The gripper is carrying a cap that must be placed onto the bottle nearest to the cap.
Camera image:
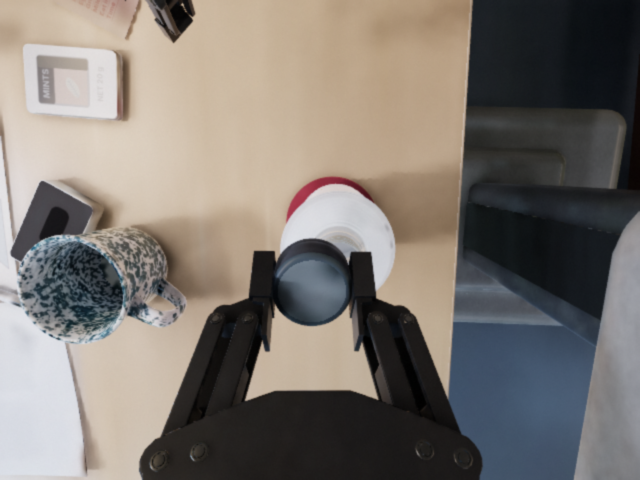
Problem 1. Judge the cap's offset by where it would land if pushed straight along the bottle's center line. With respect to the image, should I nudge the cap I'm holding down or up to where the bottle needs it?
down
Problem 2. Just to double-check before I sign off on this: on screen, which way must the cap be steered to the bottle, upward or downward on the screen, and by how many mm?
Downward, 2.9 mm
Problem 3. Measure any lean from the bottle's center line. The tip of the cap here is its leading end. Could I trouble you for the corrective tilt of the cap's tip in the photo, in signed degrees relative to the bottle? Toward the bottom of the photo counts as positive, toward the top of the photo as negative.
+8°
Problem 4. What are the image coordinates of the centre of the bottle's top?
(338, 265)
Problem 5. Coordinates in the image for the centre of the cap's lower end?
(312, 273)
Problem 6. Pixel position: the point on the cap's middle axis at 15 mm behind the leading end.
(312, 289)
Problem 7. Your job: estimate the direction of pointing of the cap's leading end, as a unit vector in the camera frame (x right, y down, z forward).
[-0.02, -0.31, 0.95]
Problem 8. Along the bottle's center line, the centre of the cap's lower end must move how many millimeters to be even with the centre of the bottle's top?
Can't tell exactly when looking along the axis: probably 9 to 28 mm. A look from the side would settle it.
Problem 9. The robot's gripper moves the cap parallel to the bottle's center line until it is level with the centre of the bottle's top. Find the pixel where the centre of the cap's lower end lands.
(314, 259)
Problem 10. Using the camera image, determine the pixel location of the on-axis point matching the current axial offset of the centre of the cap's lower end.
(339, 280)
